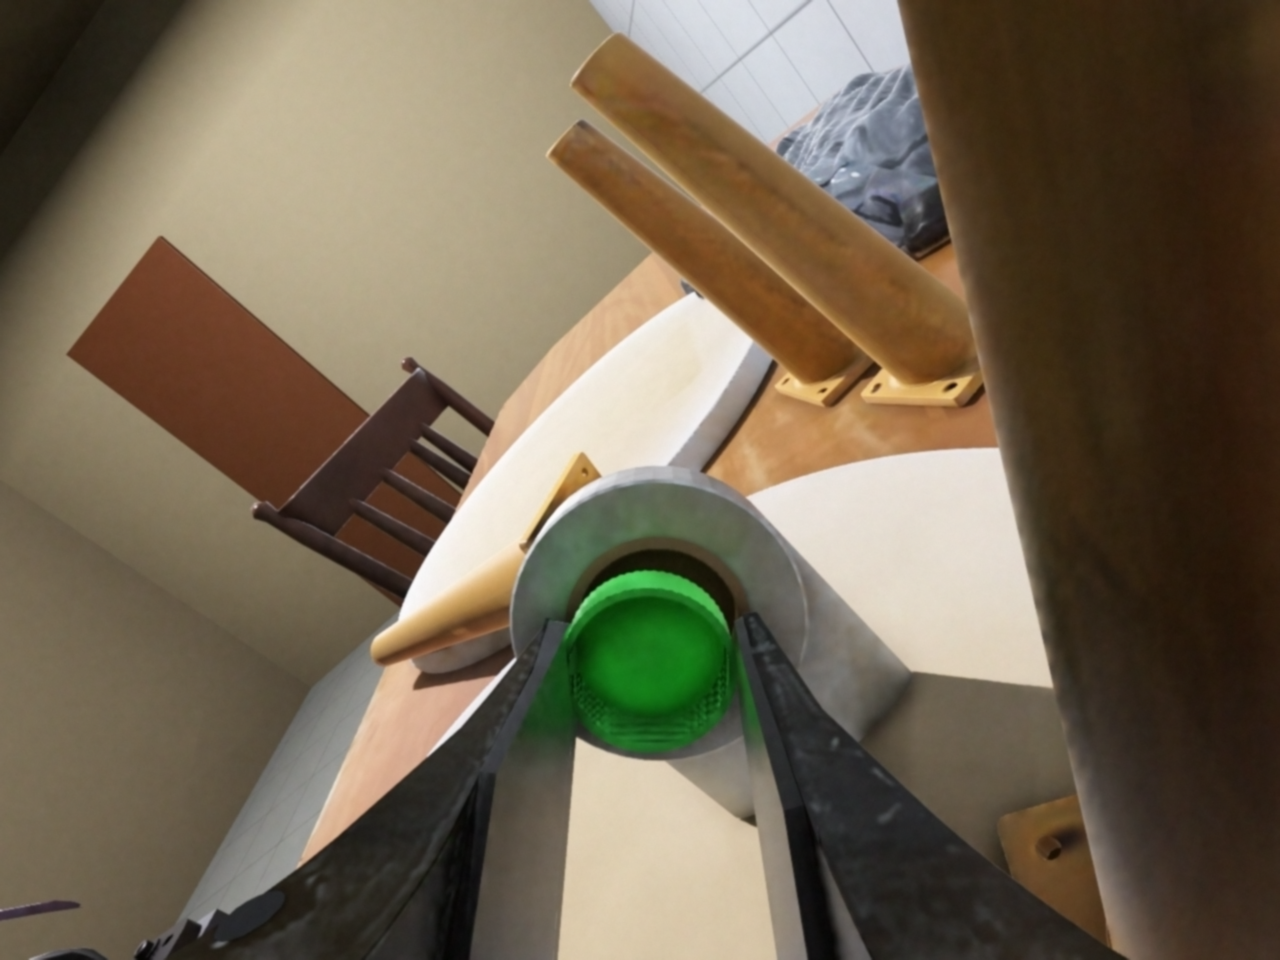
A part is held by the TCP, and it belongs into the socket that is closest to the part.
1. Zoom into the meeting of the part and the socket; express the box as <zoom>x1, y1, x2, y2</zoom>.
<zoom>460, 430, 830, 800</zoom>
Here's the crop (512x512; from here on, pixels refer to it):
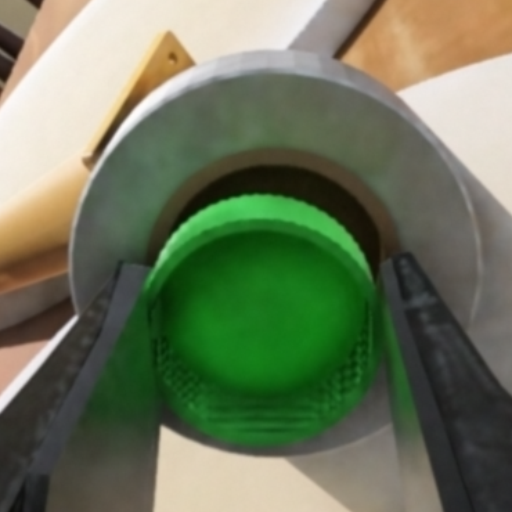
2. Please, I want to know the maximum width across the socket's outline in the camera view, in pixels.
224 px
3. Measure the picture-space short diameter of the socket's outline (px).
210 px
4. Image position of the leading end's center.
(261, 296)
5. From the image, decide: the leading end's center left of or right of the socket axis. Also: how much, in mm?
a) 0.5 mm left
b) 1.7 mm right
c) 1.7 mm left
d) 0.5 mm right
c
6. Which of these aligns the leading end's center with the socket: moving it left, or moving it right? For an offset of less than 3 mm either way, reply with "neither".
neither
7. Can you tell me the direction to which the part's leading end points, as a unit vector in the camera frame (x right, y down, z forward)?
[0.02, -0.20, 0.98]
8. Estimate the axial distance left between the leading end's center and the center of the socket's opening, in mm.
3.3 mm
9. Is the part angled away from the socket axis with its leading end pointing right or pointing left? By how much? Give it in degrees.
0°
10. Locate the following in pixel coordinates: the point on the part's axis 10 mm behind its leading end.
(261, 328)
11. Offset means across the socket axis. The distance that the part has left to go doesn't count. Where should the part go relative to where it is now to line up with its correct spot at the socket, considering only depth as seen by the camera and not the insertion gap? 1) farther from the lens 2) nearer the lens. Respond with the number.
2
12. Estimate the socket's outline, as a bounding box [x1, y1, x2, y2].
[162, 164, 385, 375]
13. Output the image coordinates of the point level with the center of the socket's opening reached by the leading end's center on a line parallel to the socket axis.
(262, 287)
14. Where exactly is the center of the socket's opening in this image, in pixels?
(273, 272)
